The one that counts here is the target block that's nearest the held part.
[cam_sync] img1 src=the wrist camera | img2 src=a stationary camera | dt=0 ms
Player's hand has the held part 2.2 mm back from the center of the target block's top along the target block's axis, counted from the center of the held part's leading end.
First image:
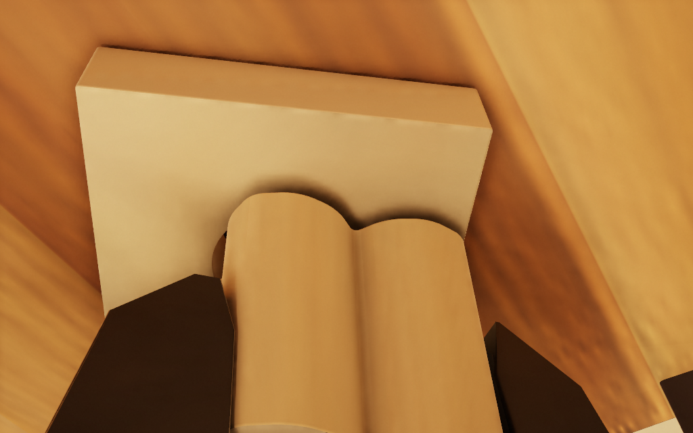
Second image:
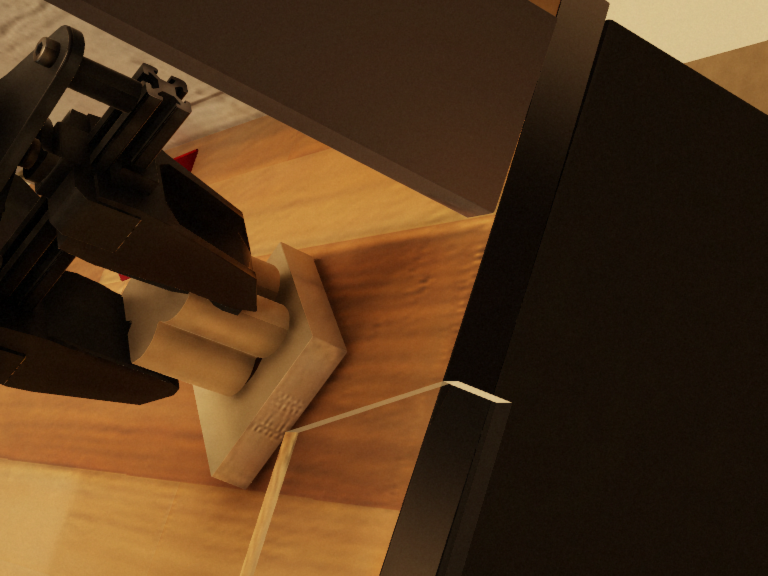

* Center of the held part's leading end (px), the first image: (331, 278)
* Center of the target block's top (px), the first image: (280, 268)
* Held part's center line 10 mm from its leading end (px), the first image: (333, 350)
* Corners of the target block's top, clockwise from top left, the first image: (73, 85), (501, 120), (424, 394), (110, 381)
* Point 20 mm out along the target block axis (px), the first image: (274, 405)
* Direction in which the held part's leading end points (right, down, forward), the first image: [-0.04, -0.71, 0.70]
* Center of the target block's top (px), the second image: (246, 355)
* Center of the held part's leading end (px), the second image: (251, 330)
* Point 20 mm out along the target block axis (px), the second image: (171, 323)
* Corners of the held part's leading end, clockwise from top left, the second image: (276, 256), (293, 332), (226, 406), (212, 329)
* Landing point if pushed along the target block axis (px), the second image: (259, 334)
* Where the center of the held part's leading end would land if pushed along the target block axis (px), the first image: (330, 266)
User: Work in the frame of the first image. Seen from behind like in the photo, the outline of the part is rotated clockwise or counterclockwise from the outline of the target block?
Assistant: clockwise
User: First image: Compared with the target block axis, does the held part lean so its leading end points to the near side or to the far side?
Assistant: Near side
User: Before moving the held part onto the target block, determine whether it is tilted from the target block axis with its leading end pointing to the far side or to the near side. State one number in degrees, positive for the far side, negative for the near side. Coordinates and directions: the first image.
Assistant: -8
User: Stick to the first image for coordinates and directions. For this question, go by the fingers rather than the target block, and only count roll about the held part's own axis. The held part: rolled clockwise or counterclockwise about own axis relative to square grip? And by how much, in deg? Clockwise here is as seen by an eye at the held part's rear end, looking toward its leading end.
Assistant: 1 deg counterclockwise
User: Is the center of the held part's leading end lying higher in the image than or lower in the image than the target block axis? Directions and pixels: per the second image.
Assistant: Higher
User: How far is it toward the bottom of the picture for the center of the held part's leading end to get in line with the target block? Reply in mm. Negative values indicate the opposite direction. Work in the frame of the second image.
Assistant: 6
